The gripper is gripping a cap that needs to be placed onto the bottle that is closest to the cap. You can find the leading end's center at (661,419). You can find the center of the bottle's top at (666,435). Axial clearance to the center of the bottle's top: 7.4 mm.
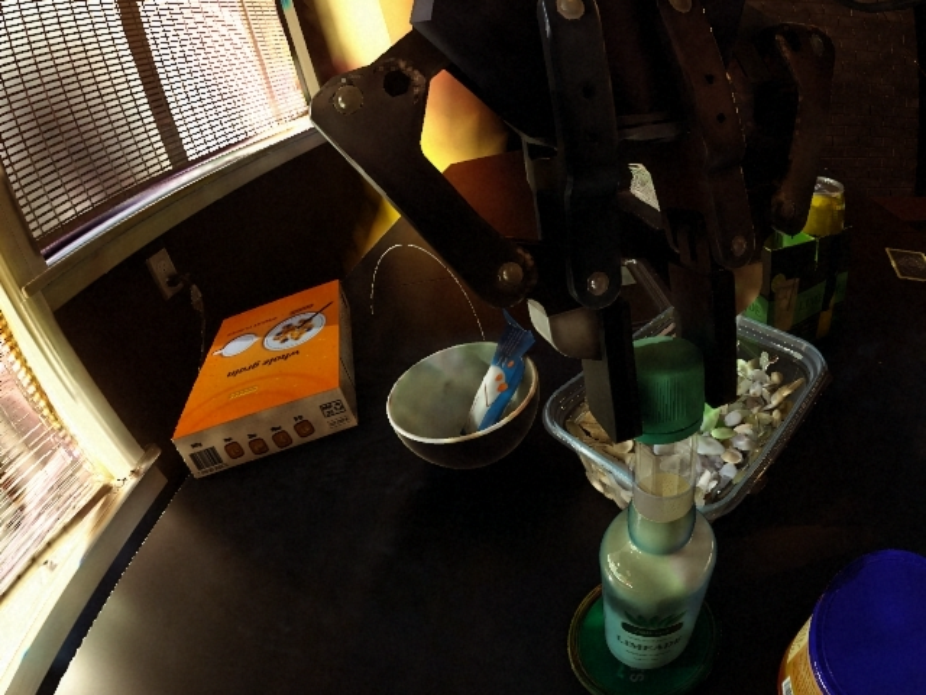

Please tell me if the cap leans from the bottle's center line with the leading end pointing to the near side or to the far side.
near side
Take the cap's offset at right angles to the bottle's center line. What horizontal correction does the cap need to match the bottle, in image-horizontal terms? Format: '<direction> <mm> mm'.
right 1.7 mm
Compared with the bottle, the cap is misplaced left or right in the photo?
Left
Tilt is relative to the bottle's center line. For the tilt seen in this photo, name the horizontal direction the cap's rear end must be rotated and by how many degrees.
Right, 3°
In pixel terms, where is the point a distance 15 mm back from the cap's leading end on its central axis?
(659,373)
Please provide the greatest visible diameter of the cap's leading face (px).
84
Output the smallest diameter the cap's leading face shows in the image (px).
48
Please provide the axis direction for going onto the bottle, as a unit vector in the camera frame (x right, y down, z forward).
[0.25, 0.81, 0.52]
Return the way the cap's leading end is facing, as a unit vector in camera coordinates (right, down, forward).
[0.24, 0.90, 0.37]
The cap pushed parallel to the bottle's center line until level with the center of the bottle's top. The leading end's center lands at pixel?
(661,436)
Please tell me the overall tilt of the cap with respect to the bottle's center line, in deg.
10
